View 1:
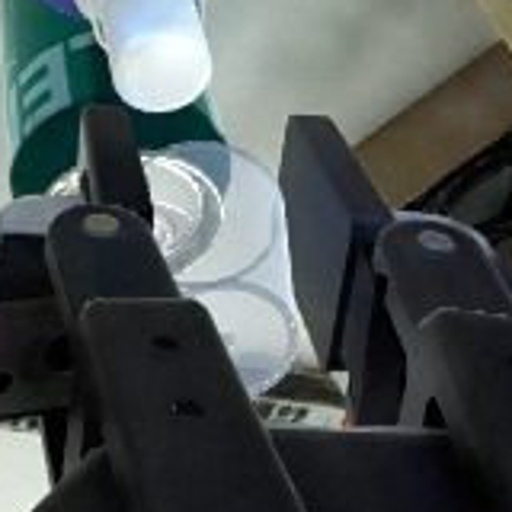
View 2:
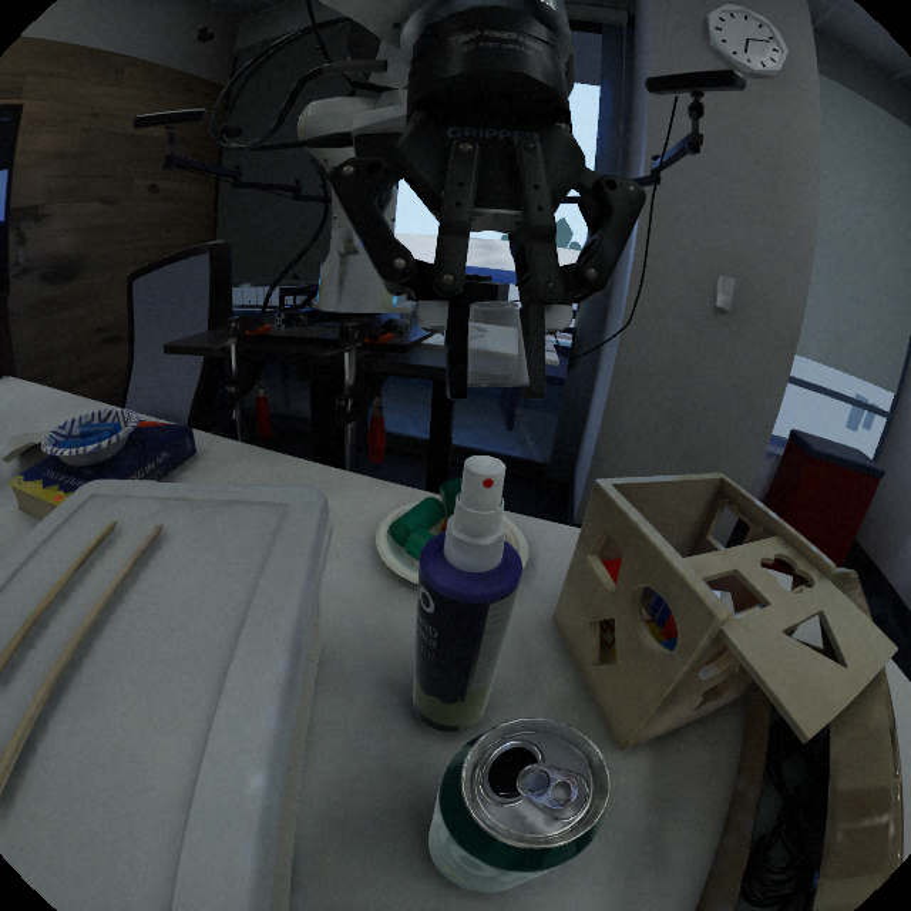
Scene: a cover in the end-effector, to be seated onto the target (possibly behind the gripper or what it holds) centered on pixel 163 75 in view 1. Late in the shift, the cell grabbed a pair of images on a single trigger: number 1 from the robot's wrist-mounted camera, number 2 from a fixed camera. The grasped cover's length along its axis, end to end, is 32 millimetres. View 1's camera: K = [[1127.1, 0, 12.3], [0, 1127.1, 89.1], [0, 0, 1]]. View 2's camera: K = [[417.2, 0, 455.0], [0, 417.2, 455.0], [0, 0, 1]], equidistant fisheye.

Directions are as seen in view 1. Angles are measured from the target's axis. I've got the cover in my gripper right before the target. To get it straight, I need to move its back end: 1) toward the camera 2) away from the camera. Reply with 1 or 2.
2
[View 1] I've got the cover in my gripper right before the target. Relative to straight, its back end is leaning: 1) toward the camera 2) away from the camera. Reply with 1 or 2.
1
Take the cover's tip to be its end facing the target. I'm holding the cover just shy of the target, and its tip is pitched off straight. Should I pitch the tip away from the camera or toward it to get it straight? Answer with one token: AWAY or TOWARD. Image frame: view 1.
TOWARD
